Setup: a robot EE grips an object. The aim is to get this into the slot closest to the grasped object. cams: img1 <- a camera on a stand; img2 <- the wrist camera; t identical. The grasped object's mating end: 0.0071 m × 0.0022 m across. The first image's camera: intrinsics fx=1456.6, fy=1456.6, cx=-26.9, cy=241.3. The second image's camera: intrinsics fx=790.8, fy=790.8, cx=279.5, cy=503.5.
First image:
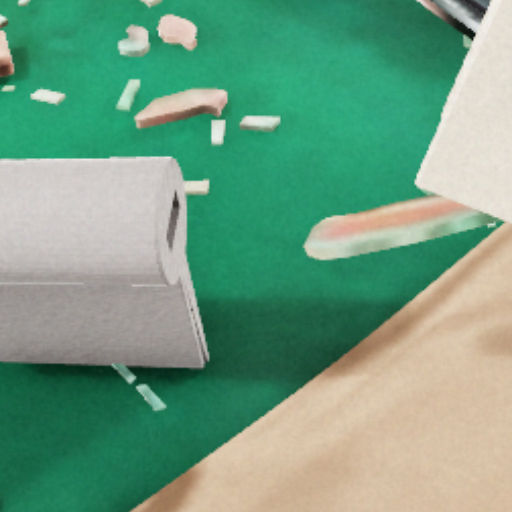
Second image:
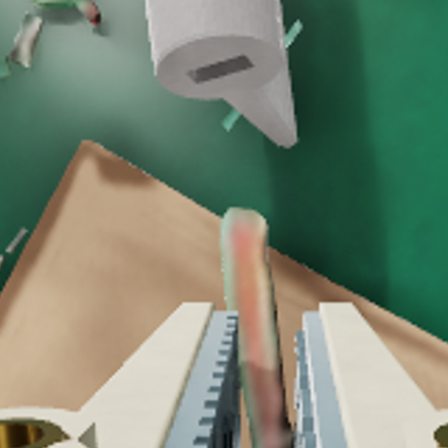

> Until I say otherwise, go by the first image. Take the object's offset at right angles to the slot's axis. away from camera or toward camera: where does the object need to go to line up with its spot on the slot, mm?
toward camera, 2 mm
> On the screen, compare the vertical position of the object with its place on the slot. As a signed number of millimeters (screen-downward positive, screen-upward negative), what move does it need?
-3 mm
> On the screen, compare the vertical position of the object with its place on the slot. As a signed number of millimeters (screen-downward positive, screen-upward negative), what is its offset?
+3 mm
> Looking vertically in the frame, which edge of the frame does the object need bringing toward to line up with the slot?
The top edge
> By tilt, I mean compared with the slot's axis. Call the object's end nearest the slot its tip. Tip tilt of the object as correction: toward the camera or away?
As correction, the tip should be tilted 8° toward the camera.
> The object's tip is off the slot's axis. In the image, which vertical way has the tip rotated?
Down
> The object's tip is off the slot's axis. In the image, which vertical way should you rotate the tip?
Up
